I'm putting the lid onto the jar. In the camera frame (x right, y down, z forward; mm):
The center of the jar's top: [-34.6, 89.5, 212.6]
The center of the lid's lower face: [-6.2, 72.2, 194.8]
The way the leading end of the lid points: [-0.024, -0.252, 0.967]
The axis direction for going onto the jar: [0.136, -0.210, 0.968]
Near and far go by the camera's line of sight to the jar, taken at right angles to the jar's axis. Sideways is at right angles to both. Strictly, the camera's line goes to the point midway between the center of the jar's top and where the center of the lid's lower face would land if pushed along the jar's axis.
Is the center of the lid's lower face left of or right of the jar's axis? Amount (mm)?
Right, 21.0 mm
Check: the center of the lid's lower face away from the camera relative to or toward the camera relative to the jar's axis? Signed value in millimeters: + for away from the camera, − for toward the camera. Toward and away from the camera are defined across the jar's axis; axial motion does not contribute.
-29.8
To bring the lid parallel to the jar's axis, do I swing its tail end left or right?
Left
